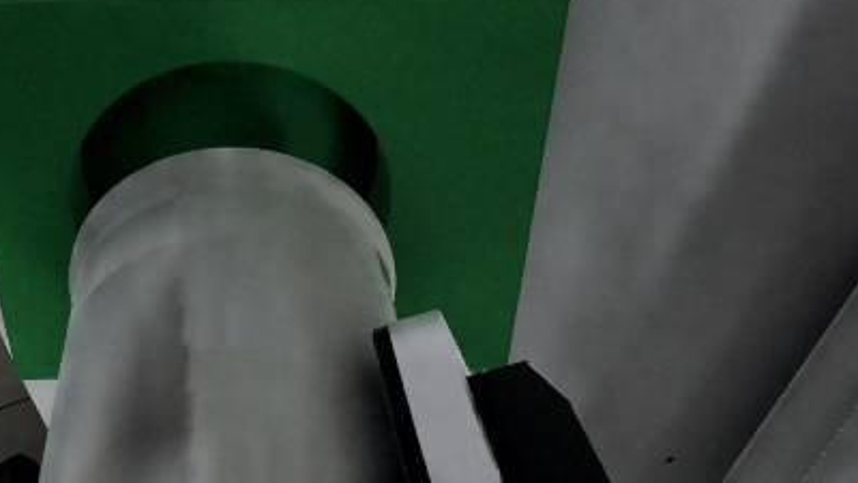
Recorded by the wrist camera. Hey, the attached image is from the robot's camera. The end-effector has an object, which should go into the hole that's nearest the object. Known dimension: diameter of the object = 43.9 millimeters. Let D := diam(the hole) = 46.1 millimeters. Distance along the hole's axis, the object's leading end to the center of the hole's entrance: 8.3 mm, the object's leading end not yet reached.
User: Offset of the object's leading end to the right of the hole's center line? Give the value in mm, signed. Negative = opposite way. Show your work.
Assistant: Leading end at (230, 277), hole at (229, 205)
Gap along the axis ≈ 8.3 mm
Pushed straight in, it lands at (229, 239)
Its miss has a component of 0.1 px to the right
Scale that way ≈ 6.88 px/mm
Offset = 0.1 / 6.88 = 0.0 mm
Answer: 0.0
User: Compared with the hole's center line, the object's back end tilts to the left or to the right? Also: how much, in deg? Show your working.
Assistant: Leading end at (230, 277)
20 mm back along its center line: (233, 394)
If it were straight, that would be at (233, 393)
The difference has a component of 0.0 px to the left
At about 8.6 px/mm, that's 0.0 / 8.6 = 0.0 mm
Its back end leans asin(0.0 / 20) = 0° that way
Answer: 0°
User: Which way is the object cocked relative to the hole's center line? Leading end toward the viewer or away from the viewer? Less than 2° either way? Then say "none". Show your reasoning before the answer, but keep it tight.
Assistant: Leading end at (230, 277)
20 mm back along its center line: (233, 394)
If it were straight, that would be at (233, 393)
The difference has a component of 1.4 px away from the viewer
At about 6.06 px/mm, that's 1.4 / 6.06 = 0.2 mm
Its back end leans asin(0.2 / 20) = 1° that way, so its leading end points toward the viewer
Answer: none
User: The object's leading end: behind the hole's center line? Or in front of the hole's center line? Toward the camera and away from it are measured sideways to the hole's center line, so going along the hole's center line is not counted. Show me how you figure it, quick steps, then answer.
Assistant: Leading end at (230, 277), hole at (229, 205)
Gap along the axis ≈ 8.3 mm
Pushed straight in, it lands at (229, 239)
Its miss has a component of 34.2 px away from the viewer
Scale that way ≈ 5.54 px/mm
Offset = 34.2 / 5.54 = 6.2 mm
Answer: behind
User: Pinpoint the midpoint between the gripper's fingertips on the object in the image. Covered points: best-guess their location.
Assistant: (220, 423)
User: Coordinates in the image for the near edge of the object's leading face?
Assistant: (228, 143)
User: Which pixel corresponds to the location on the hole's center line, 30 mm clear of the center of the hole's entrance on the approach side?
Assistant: (232, 366)
